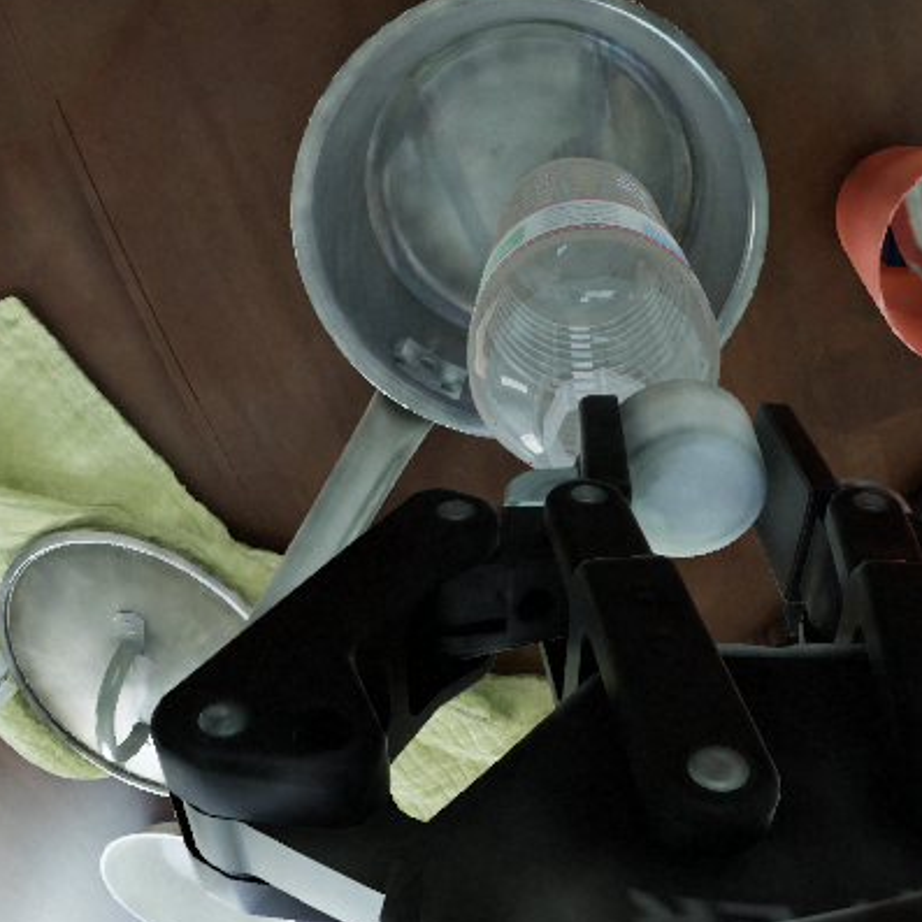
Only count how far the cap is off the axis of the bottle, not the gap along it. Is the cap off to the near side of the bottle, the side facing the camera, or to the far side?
near
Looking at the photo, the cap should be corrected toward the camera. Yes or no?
No
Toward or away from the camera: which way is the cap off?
Toward the camera
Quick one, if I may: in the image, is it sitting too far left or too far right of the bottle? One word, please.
right
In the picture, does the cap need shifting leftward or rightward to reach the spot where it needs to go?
It needs shifting leftward.
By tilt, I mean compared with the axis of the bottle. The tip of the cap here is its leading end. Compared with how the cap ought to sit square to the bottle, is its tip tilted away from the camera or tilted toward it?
Toward it
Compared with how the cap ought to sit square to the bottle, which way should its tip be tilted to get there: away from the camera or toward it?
Away from the camera
